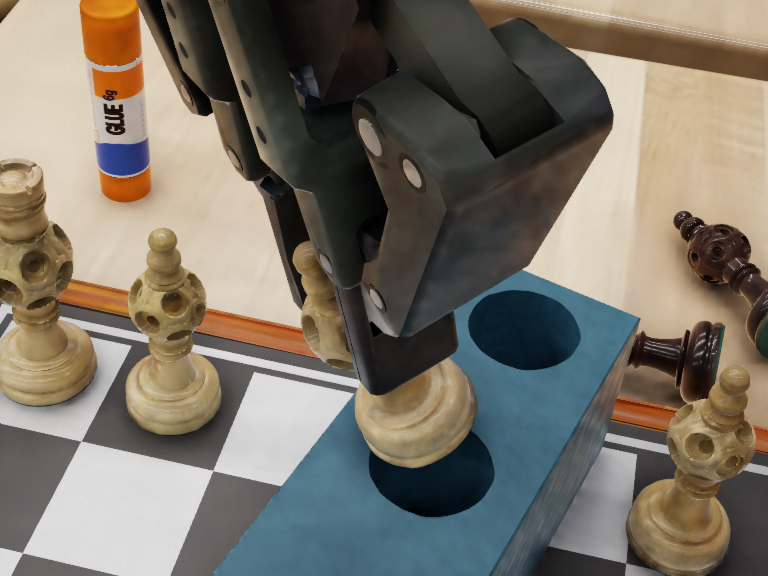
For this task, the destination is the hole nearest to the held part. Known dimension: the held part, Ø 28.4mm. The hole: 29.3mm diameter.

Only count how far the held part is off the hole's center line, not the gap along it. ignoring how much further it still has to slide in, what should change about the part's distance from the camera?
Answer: make it closer
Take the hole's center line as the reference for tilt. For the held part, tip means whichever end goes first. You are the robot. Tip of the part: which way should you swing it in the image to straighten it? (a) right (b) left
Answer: b
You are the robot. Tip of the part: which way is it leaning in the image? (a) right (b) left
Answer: a
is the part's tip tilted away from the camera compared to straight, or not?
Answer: yes
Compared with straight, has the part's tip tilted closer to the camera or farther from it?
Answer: Farther from the camera.
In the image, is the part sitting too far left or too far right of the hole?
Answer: Left
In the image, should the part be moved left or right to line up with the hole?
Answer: Right
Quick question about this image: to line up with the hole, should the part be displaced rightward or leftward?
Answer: It should be displaced rightward.
